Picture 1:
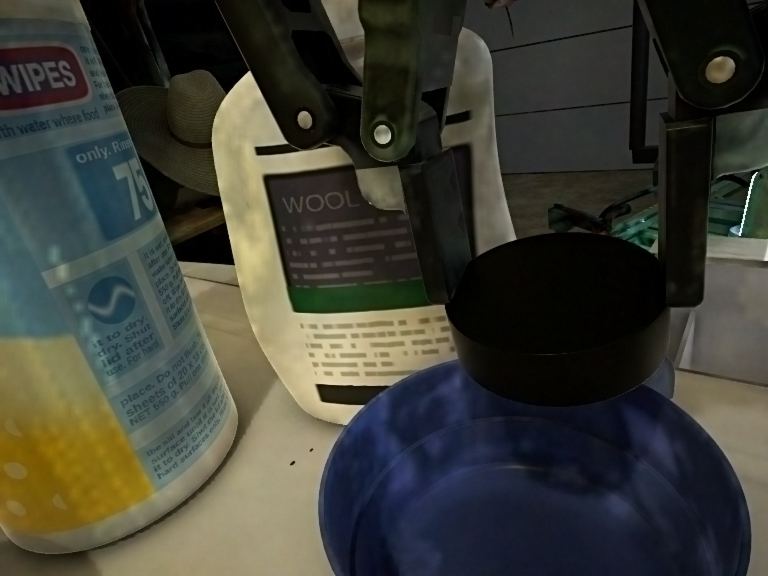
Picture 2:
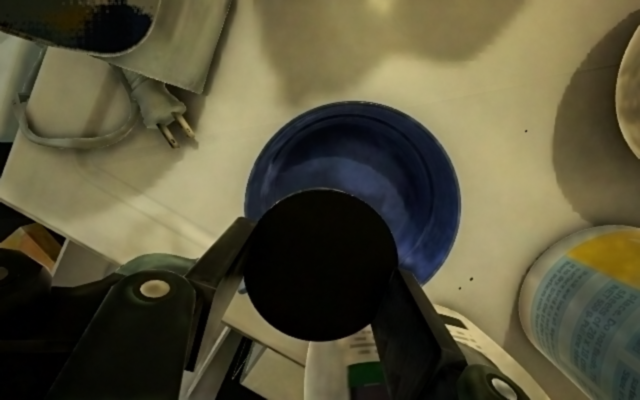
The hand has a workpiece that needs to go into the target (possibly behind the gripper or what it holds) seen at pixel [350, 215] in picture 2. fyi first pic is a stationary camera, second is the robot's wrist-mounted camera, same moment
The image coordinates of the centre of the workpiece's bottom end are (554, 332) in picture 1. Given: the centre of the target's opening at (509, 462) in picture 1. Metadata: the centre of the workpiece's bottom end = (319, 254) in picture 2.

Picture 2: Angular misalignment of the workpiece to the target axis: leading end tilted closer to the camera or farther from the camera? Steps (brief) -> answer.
If it were straight, the workpiece would be seen about 23° from end-on
It's seen about 17° from end-on
Its tail end leans 23 - 17 = 6° closer to the camera, so its leading end points farther from the camera
=> Farther
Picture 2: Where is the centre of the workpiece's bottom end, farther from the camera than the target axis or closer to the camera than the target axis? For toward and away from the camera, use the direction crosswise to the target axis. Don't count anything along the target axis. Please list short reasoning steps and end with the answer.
Picture 2: leading end at (319, 254), target at (350, 215)
Picture 1: leading end at (554, 332), target at (509, 462)
Let g be the gap along the axis, d the offset away from picture 2's camera, and s the offset to the right in picture 2
s ≈ -14.7 mm
In picture 2 it looks 10.4 mm out along the axis: 0.27 g + 0.94 d + 0.19 s = 10.4
In picture 1 it looks 29.9 mm out along the axis: 0.7 g + 0.7 d - 0.13 s = 29.9
Solving: g = 36.4 mm, d = 3.6 mm
=> Farther
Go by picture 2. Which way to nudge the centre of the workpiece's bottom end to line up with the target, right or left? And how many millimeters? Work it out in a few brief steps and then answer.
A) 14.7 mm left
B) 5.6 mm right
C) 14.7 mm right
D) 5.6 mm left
Leading end at (319, 254), target at (350, 215)
Gap along the axis ≈ 36.3 mm
Pushed straight in, it lands at (321, 225)
Its miss has a component of 29.8 px left
Scale that way ≈ 2.03 px/mm
Offset = 29.8 / 2.03 = 14.7 mm
=> C
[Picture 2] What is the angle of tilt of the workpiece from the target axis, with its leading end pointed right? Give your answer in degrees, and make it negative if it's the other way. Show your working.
Leading end at (319, 254)
10 mm back along its center line: (321, 263)
If it were straight, that would be at (318, 266)
The difference has a component of 2.9 px right
At about 3.03 px/mm, that's 2.9 / 3.03 = 1.0 mm
Its tail end leans asin(1.0 / 10) = 6° that way, so its leading end points left
=> -6
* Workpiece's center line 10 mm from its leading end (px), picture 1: (550, 299)
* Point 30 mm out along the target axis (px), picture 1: (501, 372)
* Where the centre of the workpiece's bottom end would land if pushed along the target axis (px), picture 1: (559, 444)
